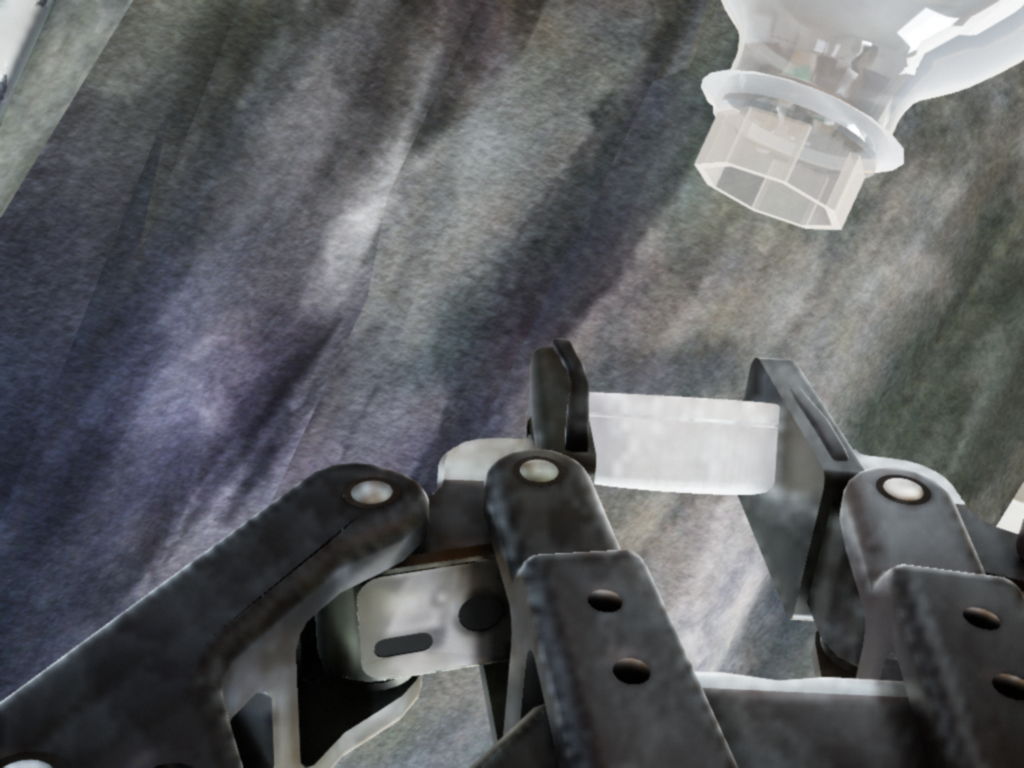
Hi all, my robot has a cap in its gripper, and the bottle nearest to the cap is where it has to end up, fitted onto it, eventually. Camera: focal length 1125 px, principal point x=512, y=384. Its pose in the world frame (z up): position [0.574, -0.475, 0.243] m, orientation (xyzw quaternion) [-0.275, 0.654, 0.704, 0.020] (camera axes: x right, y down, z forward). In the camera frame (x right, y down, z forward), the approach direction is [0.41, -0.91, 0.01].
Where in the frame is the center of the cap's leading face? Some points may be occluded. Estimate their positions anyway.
x=674, y=398
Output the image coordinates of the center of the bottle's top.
x=768, y=197
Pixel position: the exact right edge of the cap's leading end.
x=779, y=404
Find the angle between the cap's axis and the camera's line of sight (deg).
89
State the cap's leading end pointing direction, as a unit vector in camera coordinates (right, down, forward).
[0.06, -1.00, 0.02]
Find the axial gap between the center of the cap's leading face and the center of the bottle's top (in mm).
32.9
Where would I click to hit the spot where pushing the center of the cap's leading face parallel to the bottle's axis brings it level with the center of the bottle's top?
x=771, y=184
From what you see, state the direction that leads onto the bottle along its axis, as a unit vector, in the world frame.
[0.00, 0.00, -1.00]
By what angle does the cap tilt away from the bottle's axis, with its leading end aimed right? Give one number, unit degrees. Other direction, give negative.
-21
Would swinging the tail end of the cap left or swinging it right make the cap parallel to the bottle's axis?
Left
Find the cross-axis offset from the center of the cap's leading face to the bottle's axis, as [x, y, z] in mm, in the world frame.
[-3.9, 6.4, 0.0]
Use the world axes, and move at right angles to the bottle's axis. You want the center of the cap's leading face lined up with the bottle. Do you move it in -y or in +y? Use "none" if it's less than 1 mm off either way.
+y
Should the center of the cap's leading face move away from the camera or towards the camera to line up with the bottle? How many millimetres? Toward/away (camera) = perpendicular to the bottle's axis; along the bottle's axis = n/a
7.5 mm away
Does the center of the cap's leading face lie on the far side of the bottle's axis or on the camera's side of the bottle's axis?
Camera's side
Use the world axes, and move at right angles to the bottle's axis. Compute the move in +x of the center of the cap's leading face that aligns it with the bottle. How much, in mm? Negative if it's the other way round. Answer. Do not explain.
-3.9
